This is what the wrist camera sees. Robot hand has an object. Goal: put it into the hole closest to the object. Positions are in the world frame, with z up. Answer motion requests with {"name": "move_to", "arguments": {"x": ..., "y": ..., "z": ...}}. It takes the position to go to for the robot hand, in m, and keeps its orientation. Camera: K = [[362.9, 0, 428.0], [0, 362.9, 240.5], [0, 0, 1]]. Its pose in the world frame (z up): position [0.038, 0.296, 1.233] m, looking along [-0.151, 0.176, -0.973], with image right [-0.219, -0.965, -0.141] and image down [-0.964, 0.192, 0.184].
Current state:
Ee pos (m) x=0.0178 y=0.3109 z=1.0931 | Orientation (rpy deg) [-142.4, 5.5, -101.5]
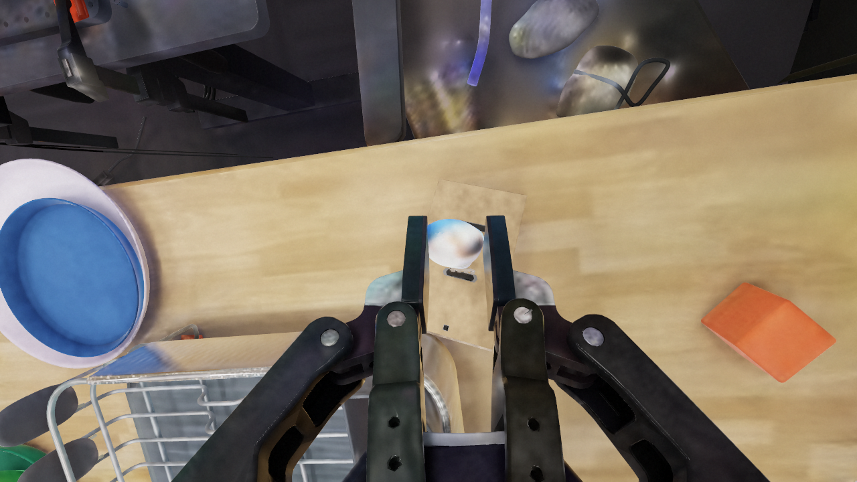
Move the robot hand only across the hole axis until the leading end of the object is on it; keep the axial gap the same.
{"name": "move_to", "arguments": {"x": 0.0180, "y": 0.3136, "z": 1.0932}}
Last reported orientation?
[-142.4, 5.5, -101.5]
